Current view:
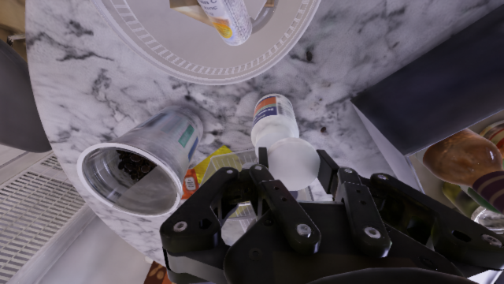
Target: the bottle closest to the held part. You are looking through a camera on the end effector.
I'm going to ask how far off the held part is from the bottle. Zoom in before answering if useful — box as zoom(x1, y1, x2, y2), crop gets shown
zoom(230, 100, 360, 230)
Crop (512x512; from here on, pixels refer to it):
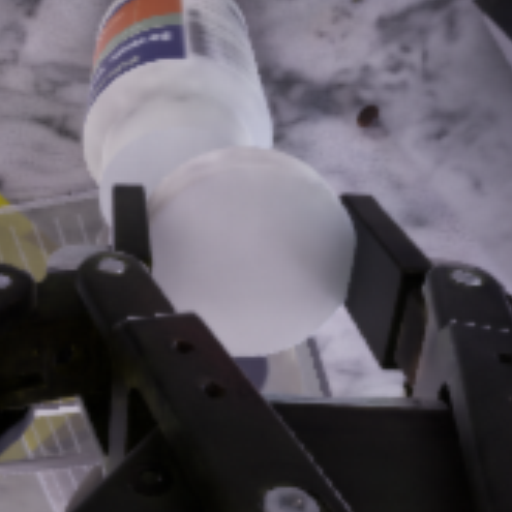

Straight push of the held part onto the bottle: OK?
Not yet. Tilt the held part's tail end 4 degrees left and 11 degrees farther from the camera, pivoting on its leading end. Move the held part 12.6 mm left and 0.8 mm farther from the camera. Then slide it straight on.
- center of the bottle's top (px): [179, 197]
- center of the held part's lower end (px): [238, 243]
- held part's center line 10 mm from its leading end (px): [245, 265]
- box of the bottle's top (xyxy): [98, 127, 262, 259]
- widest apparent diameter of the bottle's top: 164 px
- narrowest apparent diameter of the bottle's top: 132 px
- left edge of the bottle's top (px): [99, 205]
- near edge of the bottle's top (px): [170, 127]
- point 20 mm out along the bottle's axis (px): [182, 249]
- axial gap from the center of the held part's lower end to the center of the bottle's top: 20.5 mm
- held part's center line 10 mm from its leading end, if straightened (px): [243, 273]
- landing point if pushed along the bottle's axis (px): [230, 190]
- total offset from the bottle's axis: 12.6 mm
